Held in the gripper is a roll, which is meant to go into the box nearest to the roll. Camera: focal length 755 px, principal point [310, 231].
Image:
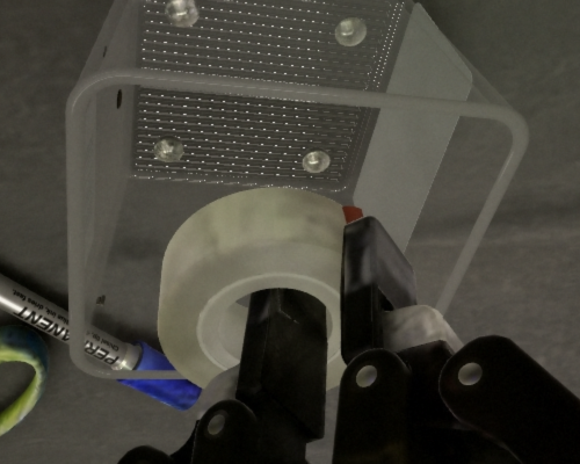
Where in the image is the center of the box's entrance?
[281, 261]
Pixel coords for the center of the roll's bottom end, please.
[274, 270]
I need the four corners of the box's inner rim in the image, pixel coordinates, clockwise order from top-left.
[82, 80], [527, 122], [405, 374], [82, 372]
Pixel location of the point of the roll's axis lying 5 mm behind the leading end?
[275, 284]
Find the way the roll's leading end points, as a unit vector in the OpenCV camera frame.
[-0.09, -0.63, 0.77]
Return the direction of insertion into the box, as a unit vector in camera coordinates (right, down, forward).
[-0.14, -0.69, 0.71]
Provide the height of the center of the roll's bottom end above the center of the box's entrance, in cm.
0.29
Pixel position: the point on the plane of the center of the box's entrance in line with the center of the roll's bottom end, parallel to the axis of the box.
[273, 261]
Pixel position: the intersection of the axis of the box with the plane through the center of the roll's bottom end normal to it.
[282, 269]
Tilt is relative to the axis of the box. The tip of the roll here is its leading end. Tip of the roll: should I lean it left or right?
Left.
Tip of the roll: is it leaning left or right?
Right.
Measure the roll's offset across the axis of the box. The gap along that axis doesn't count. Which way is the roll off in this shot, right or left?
It's off to the left.
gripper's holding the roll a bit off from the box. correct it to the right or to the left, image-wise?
to the right
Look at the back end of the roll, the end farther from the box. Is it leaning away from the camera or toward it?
Toward it
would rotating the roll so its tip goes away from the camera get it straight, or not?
no
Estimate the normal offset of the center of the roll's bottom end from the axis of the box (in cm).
0.19
